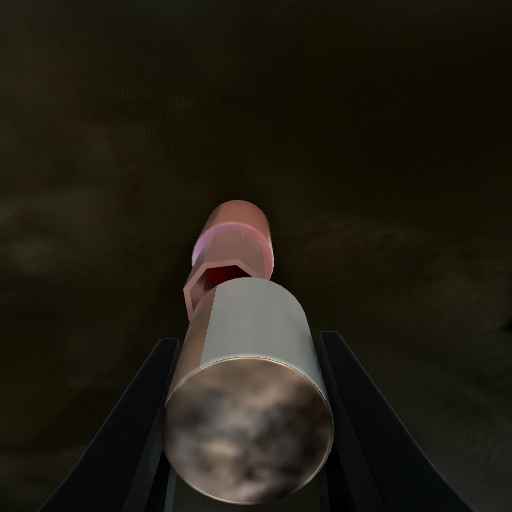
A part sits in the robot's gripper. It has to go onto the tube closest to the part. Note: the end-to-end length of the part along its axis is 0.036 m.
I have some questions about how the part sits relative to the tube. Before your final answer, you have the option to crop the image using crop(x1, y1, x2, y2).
crop(90, 190, 370, 470)
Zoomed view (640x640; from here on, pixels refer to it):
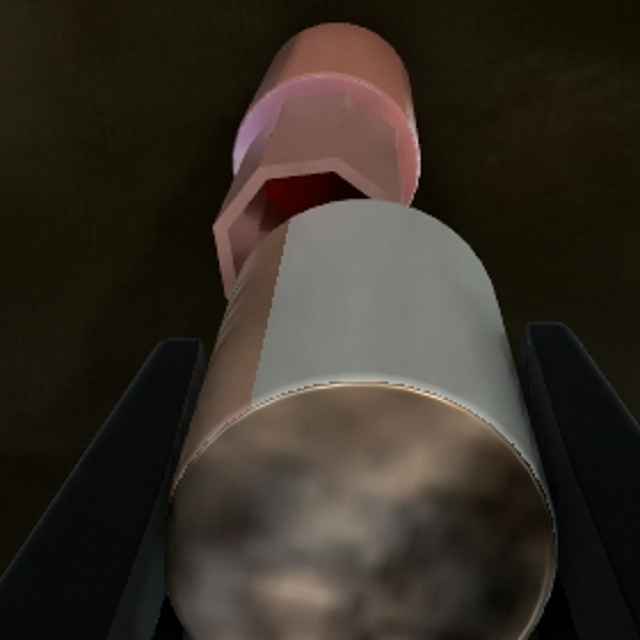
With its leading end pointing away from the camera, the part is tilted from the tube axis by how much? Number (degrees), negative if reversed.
-0.7
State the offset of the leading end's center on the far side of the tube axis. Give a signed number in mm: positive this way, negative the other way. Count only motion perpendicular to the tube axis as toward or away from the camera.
3.6
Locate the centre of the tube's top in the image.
(312, 251)
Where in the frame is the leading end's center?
(363, 324)
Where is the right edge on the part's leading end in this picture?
(497, 335)
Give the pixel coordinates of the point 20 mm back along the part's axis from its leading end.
(361, 433)
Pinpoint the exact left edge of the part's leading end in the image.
(228, 313)
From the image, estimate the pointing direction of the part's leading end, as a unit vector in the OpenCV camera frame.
[-0.01, -0.27, 0.96]
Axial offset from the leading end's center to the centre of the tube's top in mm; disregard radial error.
9.2 mm
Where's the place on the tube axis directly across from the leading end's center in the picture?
(306, 284)
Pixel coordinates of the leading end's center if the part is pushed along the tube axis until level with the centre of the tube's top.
(364, 288)
